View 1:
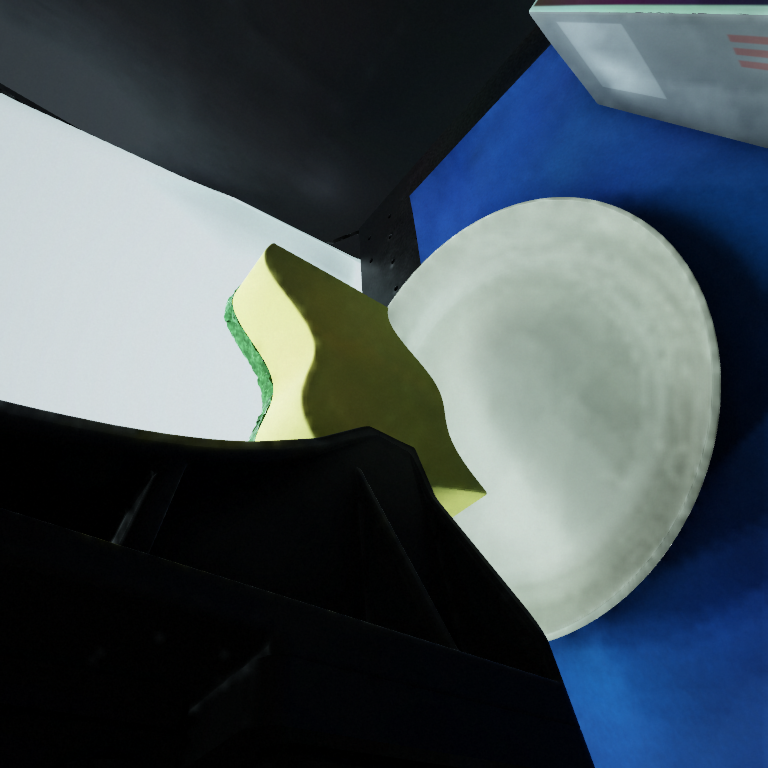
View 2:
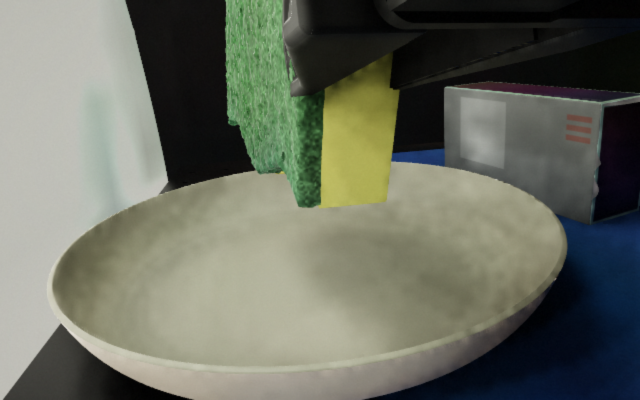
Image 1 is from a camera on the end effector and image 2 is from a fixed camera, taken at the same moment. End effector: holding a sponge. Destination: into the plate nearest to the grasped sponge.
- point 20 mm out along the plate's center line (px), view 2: [301, 177]
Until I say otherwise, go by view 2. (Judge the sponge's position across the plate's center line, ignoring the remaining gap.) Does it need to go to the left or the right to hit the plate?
right
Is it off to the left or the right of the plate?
left
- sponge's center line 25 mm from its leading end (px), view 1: [372, 391]
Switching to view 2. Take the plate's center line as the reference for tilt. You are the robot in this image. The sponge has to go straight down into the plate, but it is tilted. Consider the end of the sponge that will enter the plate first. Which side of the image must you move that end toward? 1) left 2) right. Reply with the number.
2
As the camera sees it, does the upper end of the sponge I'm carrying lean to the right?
Yes
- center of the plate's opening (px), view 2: [305, 222]
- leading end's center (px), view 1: [413, 406]
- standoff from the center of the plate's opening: 26 mm
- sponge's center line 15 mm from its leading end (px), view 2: [292, 132]
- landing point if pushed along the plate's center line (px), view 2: [297, 231]
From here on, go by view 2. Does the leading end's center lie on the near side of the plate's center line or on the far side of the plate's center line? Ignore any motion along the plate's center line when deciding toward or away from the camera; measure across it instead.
near side
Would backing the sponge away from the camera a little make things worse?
No
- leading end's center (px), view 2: [291, 169]
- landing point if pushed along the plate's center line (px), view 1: [454, 420]
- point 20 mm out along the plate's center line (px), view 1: [427, 387]
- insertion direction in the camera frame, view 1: [0.77, 0.28, 0.56]
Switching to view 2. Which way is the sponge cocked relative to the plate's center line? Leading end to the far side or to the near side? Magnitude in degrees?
5° to the far side
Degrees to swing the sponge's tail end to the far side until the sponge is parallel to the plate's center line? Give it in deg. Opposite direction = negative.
5
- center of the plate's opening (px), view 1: [457, 399]
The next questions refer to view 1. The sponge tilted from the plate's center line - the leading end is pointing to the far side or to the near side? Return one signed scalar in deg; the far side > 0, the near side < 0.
8
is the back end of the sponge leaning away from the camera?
no
